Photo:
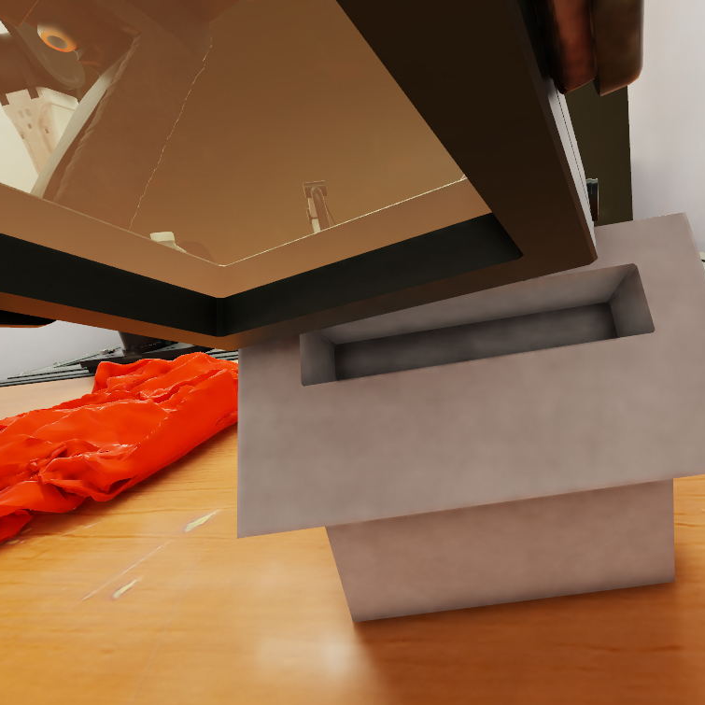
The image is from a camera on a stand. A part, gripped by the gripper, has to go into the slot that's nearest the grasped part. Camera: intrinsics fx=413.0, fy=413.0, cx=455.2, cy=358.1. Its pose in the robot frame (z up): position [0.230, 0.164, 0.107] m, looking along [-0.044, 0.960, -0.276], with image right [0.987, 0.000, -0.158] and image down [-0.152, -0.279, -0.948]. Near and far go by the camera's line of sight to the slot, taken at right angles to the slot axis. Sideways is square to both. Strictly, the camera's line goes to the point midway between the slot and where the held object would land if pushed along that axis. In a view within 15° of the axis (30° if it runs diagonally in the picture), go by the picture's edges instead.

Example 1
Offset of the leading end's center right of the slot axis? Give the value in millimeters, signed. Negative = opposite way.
-13.2

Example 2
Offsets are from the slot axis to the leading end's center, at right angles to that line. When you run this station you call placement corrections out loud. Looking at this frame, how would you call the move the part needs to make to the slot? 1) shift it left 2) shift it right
2

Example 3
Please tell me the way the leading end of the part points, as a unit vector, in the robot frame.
[0.36, 0.82, -0.45]

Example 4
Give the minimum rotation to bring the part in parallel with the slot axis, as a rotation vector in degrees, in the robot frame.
[-2, 11, 18]

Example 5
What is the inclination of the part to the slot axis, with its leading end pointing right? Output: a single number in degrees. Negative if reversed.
21
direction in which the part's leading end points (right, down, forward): [0.42, 0.15, 0.89]
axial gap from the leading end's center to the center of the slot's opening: 18.1 mm
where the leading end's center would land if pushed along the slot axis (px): (398, 317)

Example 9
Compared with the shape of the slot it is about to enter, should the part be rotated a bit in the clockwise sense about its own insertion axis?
No
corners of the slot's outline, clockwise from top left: (298, 317), (636, 262), (655, 332), (301, 386)

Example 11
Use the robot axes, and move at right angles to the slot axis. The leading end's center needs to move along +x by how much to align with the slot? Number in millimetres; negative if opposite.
14.5
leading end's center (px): (374, 278)
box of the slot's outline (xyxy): [298, 262, 655, 386]

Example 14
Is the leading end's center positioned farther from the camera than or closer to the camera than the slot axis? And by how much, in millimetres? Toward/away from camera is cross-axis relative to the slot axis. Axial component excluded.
farther, 7.1 mm

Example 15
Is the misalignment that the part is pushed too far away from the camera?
Yes
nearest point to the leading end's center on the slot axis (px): (464, 286)
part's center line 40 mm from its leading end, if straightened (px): (225, 33)
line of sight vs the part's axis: 41 deg
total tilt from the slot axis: 21 deg
